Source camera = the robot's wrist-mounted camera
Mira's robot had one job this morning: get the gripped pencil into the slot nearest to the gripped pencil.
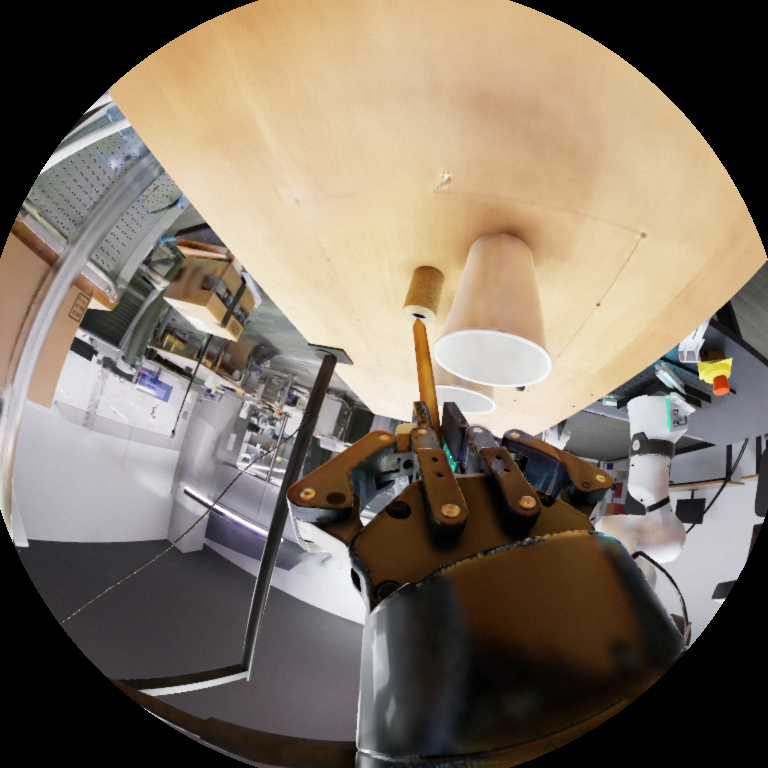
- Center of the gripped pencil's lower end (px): x=417, y=317
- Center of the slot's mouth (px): x=418, y=315
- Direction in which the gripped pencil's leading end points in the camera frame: [0.02, -0.73, 0.69]
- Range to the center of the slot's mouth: 27.8 cm
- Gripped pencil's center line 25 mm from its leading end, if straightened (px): x=411, y=339
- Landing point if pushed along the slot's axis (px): x=418, y=314
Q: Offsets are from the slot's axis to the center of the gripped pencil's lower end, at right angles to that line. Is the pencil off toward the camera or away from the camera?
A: toward the camera
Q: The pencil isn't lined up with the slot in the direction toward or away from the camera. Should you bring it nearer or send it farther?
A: Farther
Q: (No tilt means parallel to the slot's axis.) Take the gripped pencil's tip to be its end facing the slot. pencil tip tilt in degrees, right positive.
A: -12
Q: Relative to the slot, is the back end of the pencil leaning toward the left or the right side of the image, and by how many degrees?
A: Toward the right side, 12 degrees
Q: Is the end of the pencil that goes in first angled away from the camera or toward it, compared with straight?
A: away
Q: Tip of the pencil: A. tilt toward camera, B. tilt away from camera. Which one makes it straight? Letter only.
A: A
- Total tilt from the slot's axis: 30°
